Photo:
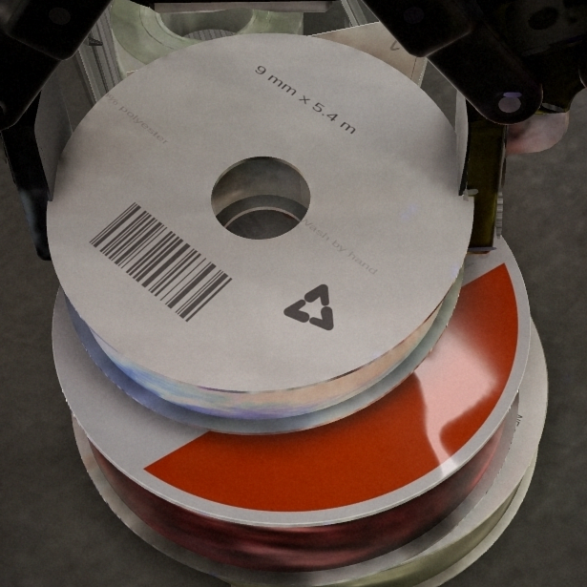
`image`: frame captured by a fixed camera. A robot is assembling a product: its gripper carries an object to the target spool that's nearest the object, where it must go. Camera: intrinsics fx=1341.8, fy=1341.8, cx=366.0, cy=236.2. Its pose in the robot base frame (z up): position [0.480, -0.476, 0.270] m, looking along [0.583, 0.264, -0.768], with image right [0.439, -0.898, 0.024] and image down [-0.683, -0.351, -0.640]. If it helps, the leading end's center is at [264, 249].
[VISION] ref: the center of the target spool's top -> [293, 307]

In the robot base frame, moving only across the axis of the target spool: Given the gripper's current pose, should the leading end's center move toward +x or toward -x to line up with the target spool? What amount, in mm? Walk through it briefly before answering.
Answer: Move to the right ≈ 5.5 mm, along [0.51, -0.86, 0.00]
Move away from the viewer ≈ -8.7 mm, along [0.86, 0.51, 0.00]
x: 5.5 × 0.51 + -8.7 × 0.86 = -4.7 mm
Final answer: 4.7 mm -x

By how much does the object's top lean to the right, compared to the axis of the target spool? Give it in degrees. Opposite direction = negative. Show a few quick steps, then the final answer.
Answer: Leading end at [264, 249]
10 mm back along its center line: [260, 223]
If it were straight, that would be at [262, 217]
The difference has a component of 1.7 px to the left
At about 5.02 px/mm, that's 1.7 / 5.02 = 0.3 mm
Its top leans asin(0.3 / 10) = 2° that way, so its leading end points to the right
Final answer: -2

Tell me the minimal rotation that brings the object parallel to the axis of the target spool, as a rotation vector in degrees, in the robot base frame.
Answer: [-2, 8, 0]

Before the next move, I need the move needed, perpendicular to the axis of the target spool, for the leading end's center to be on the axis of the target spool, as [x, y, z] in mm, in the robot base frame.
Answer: [-4.7, -9.1, 0.0]

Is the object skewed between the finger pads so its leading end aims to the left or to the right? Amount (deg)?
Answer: 0°

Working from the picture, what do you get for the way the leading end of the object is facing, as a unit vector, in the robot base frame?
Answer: [0.14, 0.04, -0.99]

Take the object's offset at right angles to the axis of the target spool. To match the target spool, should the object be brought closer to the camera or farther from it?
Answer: Closer

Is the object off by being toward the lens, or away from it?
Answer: Away from the lens, 8.7 mm.

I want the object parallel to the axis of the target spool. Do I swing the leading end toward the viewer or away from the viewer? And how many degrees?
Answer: 8° toward

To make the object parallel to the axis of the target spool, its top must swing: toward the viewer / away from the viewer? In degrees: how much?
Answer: 8° away

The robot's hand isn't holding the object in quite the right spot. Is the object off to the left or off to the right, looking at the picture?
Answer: It's off to the left.

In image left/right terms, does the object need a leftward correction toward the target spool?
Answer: No

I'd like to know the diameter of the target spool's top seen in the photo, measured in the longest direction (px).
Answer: 479

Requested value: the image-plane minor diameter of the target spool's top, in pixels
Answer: 385

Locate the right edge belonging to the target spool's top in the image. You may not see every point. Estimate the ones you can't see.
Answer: [529, 296]

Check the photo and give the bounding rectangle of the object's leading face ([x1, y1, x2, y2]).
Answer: [62, 91, 463, 434]

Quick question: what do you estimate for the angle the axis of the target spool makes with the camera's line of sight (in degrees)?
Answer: 37

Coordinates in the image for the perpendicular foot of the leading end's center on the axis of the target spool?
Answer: [292, 281]

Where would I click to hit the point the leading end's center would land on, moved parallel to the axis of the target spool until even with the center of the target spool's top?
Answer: [265, 275]

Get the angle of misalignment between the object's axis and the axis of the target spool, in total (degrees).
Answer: 8
